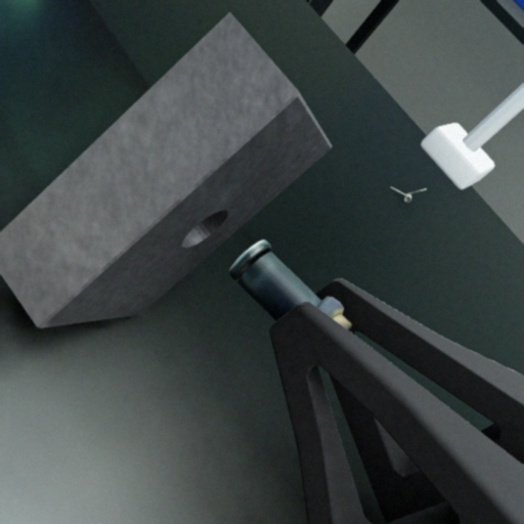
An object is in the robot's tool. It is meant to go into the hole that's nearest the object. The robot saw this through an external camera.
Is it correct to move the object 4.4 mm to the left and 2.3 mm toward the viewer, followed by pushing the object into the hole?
Not yet. Swing the object's tail end 5° to the left, pivoting on its leading end. Then make that move, and push it straight in.

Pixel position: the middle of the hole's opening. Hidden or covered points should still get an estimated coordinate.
(205, 229)

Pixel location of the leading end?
(246, 256)

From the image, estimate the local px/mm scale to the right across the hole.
3.5

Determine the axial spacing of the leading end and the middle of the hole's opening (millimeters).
13.1

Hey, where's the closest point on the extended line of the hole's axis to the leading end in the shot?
(233, 265)

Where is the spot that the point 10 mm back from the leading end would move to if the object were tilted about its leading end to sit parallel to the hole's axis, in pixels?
(268, 284)

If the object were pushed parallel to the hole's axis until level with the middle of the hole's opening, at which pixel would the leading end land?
(219, 221)
